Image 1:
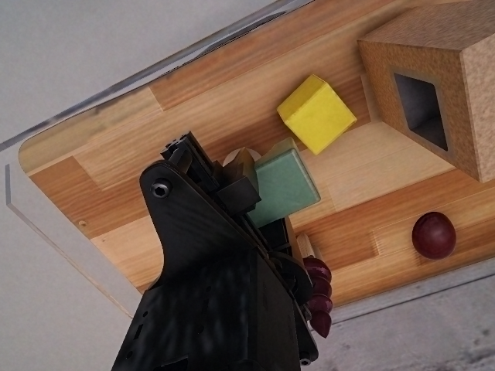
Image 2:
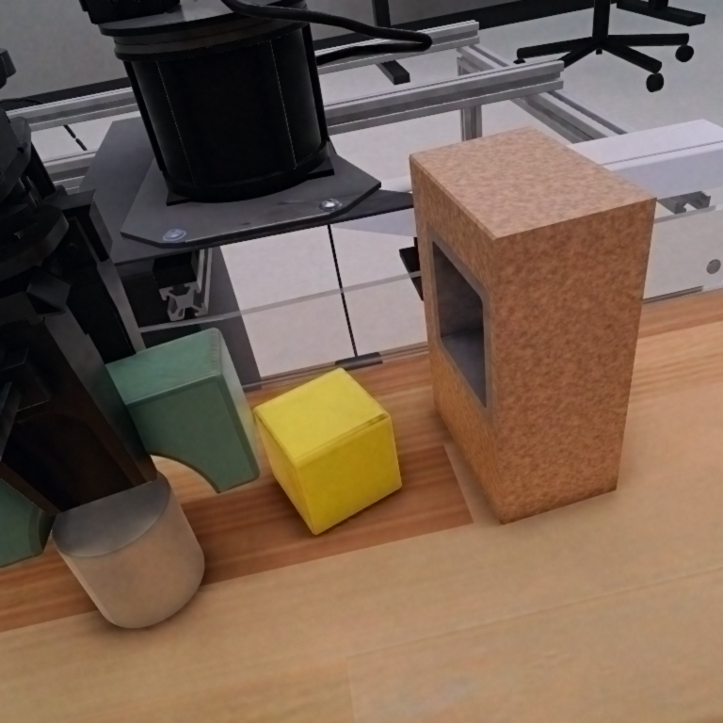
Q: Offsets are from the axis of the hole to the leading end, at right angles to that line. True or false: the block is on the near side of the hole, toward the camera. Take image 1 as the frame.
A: False
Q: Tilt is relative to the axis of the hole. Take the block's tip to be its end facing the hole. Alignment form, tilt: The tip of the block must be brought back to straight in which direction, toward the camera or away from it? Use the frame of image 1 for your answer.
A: The tip must be brought back 3° away from the camera.
